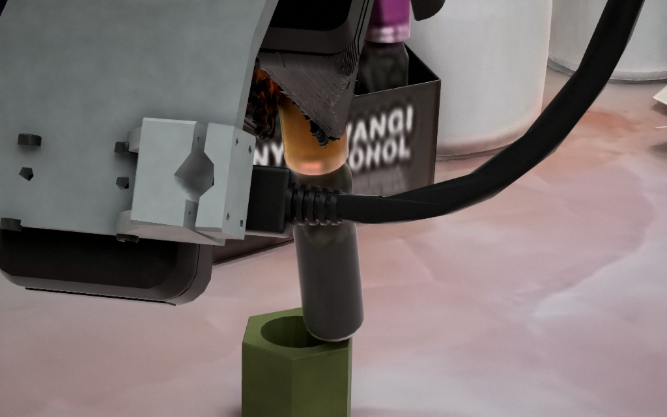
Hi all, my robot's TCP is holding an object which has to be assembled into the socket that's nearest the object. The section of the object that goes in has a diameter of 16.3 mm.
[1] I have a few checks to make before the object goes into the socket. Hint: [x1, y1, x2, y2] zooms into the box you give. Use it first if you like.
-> [180, 157, 440, 417]
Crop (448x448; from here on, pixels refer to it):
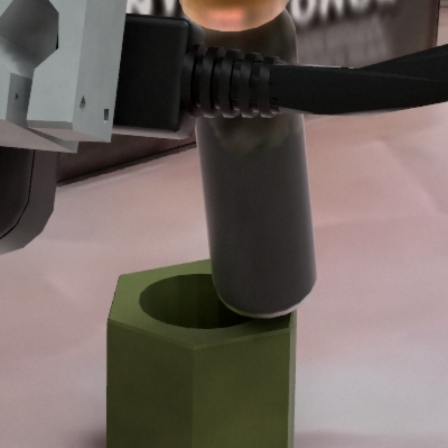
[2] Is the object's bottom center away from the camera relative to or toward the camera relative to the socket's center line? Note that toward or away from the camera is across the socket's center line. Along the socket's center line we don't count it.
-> toward
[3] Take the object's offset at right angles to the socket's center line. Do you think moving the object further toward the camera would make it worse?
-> Yes
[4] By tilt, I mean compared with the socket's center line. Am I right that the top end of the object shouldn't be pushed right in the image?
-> No
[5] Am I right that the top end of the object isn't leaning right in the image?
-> Yes
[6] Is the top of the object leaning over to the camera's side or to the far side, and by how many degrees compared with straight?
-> To the camera's side, 20 degrees.
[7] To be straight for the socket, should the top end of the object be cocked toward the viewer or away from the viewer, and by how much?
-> Away from the viewer, 20°
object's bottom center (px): [265, 282]
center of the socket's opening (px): [203, 300]
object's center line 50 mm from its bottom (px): [241, 41]
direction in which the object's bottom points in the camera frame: [0.07, 0.74, 0.67]
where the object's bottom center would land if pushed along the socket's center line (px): [265, 310]
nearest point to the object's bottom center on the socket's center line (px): [203, 273]
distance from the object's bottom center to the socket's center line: 10 mm
